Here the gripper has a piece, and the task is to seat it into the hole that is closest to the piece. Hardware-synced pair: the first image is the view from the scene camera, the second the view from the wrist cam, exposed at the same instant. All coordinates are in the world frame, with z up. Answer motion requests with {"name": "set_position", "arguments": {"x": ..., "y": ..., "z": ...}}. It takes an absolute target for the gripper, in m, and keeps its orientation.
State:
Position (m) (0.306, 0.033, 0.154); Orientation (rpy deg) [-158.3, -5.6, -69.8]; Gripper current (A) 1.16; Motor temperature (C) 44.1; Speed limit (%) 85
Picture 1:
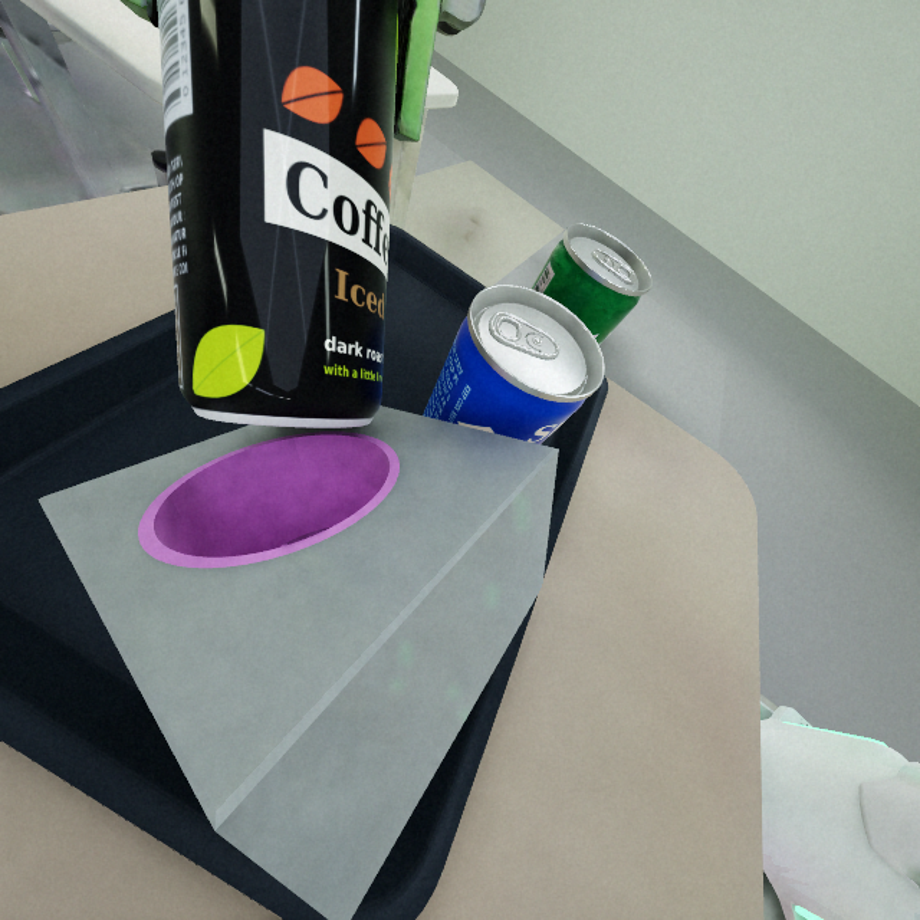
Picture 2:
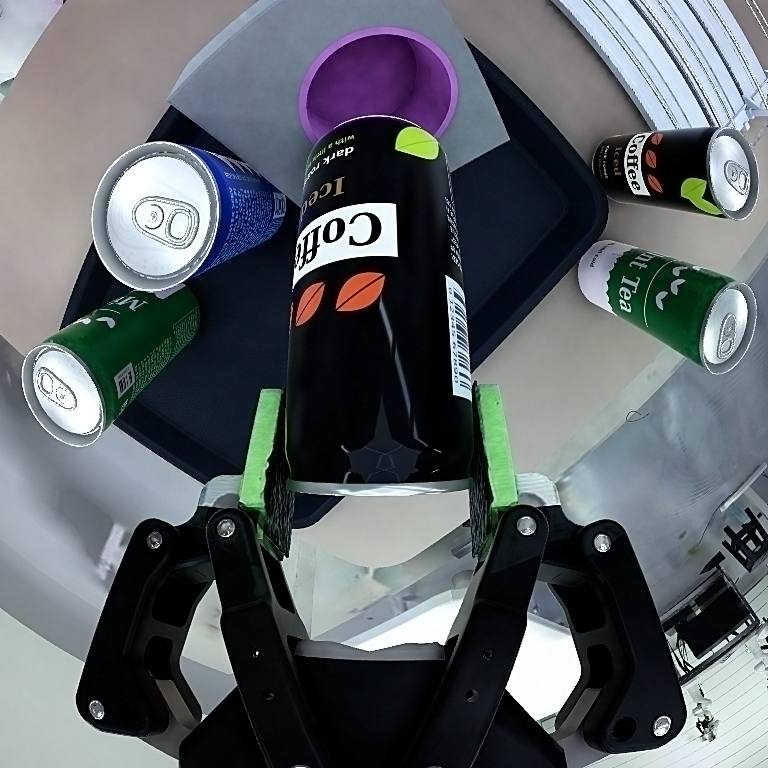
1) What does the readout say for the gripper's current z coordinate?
0.154
